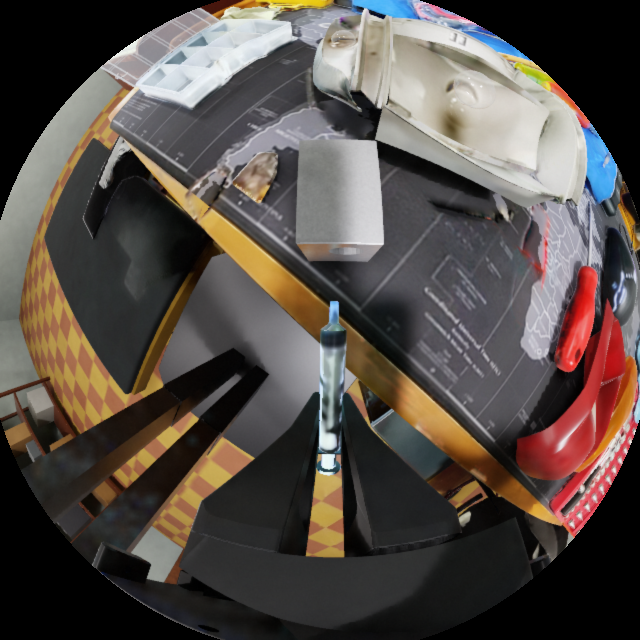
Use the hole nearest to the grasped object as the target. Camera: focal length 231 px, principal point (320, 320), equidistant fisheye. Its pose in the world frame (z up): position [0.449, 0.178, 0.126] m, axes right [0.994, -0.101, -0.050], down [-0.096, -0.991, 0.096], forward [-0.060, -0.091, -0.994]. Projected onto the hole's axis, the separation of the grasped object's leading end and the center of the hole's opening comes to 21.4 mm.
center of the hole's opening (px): (346, 251)
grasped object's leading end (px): (334, 301)
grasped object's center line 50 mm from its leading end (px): (331, 409)
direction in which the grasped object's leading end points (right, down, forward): [0.02, -0.99, -0.10]
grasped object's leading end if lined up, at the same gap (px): (346, 301)
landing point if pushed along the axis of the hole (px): (334, 251)
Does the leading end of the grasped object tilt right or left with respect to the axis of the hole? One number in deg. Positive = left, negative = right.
-1
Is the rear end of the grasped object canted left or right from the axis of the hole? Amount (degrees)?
left, 1°
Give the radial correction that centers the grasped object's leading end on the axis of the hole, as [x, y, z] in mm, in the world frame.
[5.1, -0.6, -0.1]
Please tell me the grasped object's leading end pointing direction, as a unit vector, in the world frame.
[0.12, 0.99, 0.00]
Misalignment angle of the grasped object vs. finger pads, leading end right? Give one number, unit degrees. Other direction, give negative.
0
